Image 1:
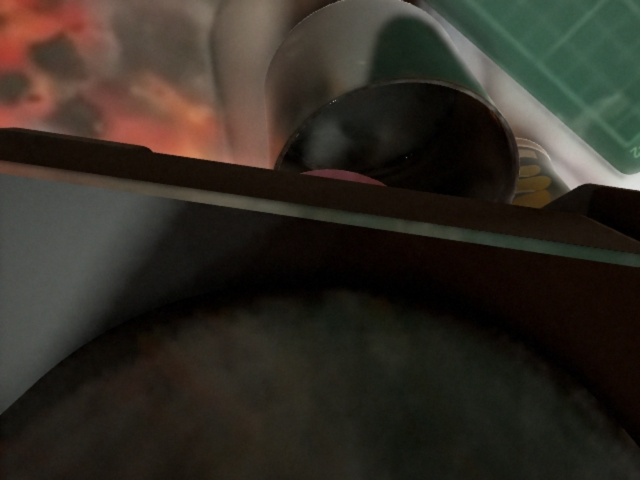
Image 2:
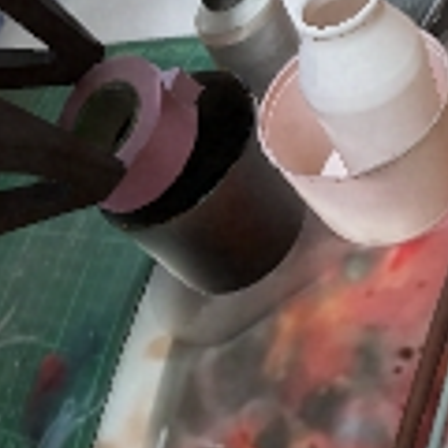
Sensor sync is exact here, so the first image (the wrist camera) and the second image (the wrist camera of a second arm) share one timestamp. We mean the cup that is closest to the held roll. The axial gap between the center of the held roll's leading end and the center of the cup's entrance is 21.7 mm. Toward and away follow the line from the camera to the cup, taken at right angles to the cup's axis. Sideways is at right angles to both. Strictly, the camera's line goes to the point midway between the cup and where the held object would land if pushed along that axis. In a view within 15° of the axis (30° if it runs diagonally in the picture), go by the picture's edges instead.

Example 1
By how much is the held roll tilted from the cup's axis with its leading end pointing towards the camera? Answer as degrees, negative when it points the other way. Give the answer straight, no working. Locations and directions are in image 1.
-9.6
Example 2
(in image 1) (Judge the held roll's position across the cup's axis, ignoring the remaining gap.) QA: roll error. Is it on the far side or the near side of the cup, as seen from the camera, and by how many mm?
Near side, 6 mm
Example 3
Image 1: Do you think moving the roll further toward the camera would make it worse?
Yes
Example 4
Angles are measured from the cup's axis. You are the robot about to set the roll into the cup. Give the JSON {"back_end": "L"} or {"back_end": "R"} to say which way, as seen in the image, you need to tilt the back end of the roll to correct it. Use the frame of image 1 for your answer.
{"back_end": "R"}
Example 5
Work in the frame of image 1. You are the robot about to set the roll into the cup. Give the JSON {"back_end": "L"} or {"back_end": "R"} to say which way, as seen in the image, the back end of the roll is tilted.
{"back_end": "L"}
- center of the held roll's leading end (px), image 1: (337, 248)
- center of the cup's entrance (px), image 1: (395, 192)
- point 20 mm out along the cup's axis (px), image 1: (412, 243)
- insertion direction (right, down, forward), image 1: [-0.12, -0.64, 0.76]
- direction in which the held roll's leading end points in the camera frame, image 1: [0.09, -0.55, 0.83]
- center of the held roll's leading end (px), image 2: (140, 143)
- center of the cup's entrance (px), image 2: (169, 143)
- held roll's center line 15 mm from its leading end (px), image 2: (110, 124)
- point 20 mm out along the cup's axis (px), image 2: (140, 107)
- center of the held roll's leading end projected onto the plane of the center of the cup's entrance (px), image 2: (174, 183)
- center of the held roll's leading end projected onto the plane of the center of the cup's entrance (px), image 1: (325, 193)
